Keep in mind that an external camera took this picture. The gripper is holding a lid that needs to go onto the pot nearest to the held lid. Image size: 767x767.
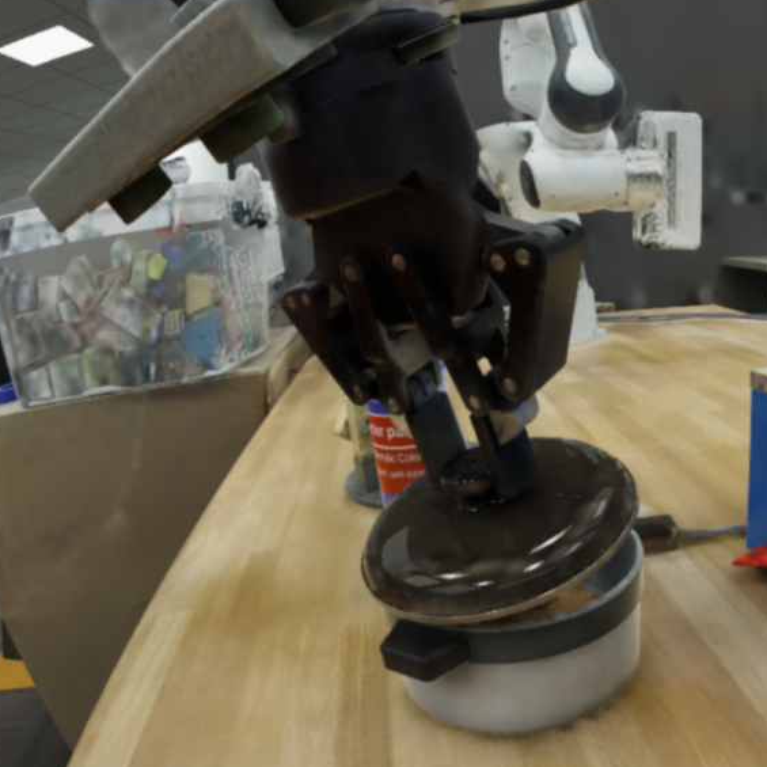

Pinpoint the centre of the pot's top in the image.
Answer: (507, 552)

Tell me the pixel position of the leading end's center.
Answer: (497, 525)

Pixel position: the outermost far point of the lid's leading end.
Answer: (488, 462)

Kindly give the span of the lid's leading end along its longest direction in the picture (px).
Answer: 287 px

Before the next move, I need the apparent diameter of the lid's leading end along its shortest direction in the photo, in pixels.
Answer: 153 px

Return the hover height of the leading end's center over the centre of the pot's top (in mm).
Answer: 20.5 mm

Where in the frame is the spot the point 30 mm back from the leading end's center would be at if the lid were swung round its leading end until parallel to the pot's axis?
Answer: (490, 460)

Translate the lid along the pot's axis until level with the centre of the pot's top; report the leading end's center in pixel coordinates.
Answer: (502, 567)

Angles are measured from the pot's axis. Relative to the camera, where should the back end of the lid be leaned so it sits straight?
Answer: Away from the camera

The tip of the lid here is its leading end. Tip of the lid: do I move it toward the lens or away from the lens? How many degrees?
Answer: Toward the lens, 7°

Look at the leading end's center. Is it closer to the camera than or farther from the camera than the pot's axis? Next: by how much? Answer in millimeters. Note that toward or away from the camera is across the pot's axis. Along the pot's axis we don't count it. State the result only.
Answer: closer, 13.7 mm

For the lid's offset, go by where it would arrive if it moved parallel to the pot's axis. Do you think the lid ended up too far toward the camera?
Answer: Yes

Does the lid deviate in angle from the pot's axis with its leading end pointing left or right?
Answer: right
